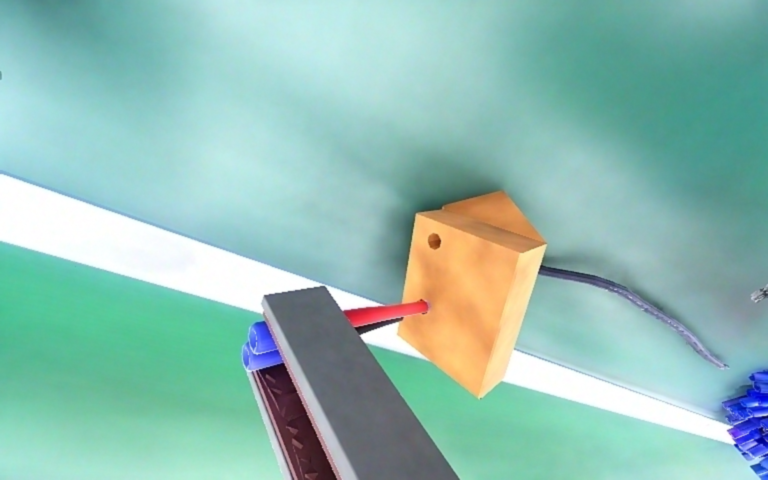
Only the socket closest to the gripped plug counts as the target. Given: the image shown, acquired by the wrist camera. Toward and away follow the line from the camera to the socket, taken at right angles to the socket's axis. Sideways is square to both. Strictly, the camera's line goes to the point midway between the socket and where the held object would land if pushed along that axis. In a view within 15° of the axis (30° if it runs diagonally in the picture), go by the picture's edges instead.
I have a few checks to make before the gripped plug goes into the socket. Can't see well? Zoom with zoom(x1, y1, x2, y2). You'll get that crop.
zoom(370, 250, 470, 350)
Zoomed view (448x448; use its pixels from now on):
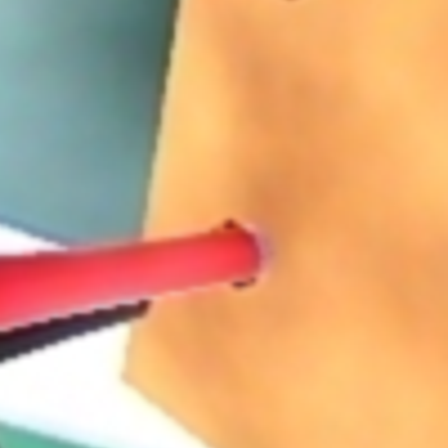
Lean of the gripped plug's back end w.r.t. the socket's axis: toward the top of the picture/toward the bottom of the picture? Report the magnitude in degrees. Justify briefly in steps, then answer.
Leading end at (262, 248)
30 mm back along its center line: (36, 300)
If it were straight, that would be at (37, 347)
The difference has a component of 43.7 px toward the top of the picture
At about 11.85 px/mm, that's 43.7 / 11.85 = 3.7 mm
Its back end leans asin(3.7 / 30) = 7° that way, so its leading end points toward the bottom of the picture
So: Up, 7 degrees
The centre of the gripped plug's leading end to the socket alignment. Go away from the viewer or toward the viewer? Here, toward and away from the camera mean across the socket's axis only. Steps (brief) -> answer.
Leading end at (262, 248), socket at (233, 254)
Gap along the axis ≈ 1.6 mm
Pushed straight in, it lands at (272, 244)
Its miss has a component of 39.3 px toward the viewer
Scale that way ≈ 6.8 px/mm
Offset = 39.3 / 6.8 = 5.8 mm
So: Away
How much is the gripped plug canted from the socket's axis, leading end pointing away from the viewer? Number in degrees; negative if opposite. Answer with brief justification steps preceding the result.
Leading end at (262, 248)
30 mm back along its center line: (36, 300)
If it were straight, that would be at (37, 347)
The difference has a component of 13.8 px toward the viewer
At about 6.73 px/mm, that's 13.8 / 6.73 = 2.1 mm
Its back end leans asin(2.1 / 30) = 4° that way, so its leading end points away from the viewer
So: 4
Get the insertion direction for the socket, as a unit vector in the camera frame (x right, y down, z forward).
[0.74, -0.15, 0.65]
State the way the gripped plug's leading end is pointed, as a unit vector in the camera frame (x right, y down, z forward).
[0.75, -0.01, 0.67]
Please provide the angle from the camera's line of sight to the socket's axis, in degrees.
46 degrees
